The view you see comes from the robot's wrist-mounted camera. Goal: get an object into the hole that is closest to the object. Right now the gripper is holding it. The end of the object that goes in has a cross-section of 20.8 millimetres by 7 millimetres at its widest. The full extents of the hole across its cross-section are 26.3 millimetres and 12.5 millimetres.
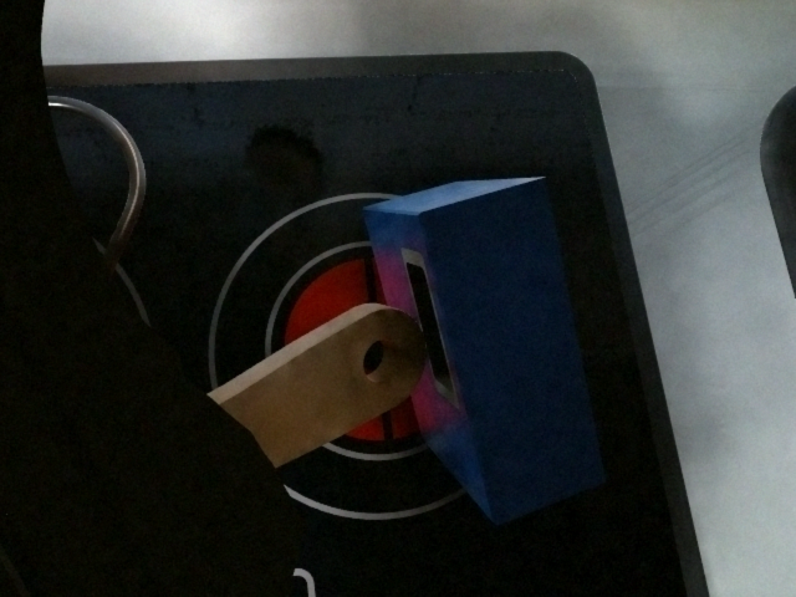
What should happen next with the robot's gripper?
Tilt the object's back end 9.5° up in the image and 16.3° away from the camera, pivoting on its leading end. Roll it 6.1° counterclockwise, as seen from its back end. Shift the object 0.003 m towards the camera. Then slide it straight in.
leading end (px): (415,334)
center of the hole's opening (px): (429,326)
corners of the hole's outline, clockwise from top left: (405,261), (423,268), (454,395), (434,378)
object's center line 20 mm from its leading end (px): (334,379)
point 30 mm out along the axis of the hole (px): (285,373)
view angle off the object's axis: 61.5°
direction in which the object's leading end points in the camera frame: [0.78, -0.40, 0.48]
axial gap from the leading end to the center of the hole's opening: 0.003 m
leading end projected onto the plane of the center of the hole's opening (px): (427,330)
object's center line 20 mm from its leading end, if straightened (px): (322,365)
